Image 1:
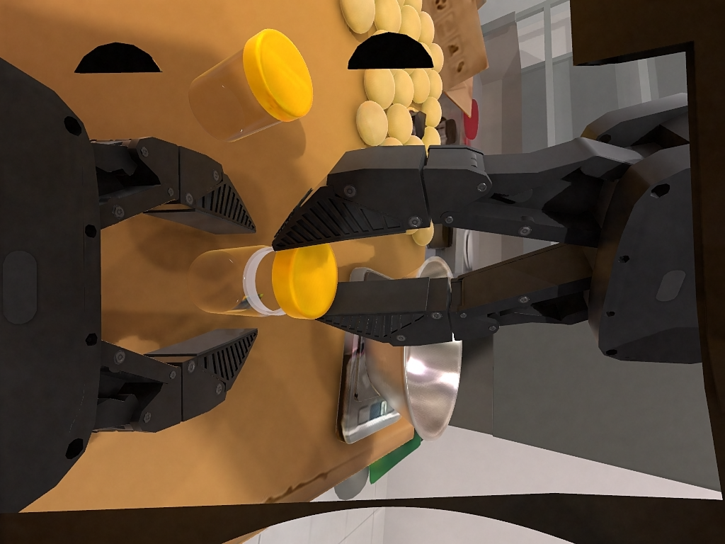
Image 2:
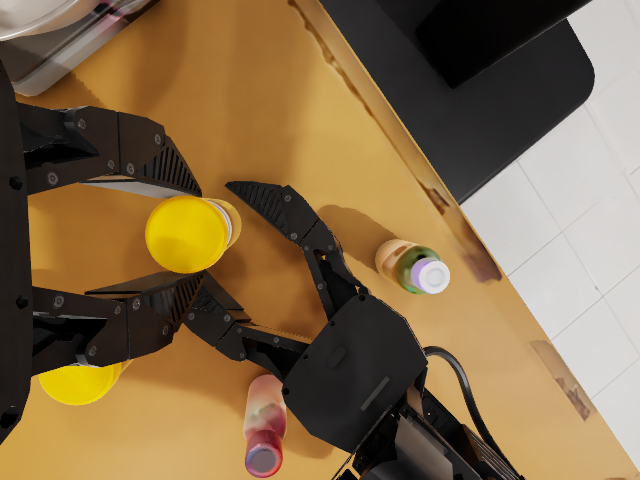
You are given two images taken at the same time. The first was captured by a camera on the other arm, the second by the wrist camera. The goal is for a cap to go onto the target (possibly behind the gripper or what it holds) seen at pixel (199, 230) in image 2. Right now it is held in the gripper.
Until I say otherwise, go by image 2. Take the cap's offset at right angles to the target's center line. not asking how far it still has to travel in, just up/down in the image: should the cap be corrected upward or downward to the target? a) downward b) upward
b
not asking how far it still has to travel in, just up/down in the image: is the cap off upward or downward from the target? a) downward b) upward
a
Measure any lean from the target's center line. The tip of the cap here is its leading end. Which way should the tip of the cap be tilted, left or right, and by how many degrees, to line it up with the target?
Left, 4.3 degrees
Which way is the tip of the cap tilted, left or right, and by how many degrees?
Right, 4.3 degrees
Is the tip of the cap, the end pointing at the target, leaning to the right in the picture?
Yes
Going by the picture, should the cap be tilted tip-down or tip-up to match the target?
tip-up
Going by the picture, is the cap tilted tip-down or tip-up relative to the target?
tip-down
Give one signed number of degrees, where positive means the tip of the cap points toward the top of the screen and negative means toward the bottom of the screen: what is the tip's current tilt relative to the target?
-4.7
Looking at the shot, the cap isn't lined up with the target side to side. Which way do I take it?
Right
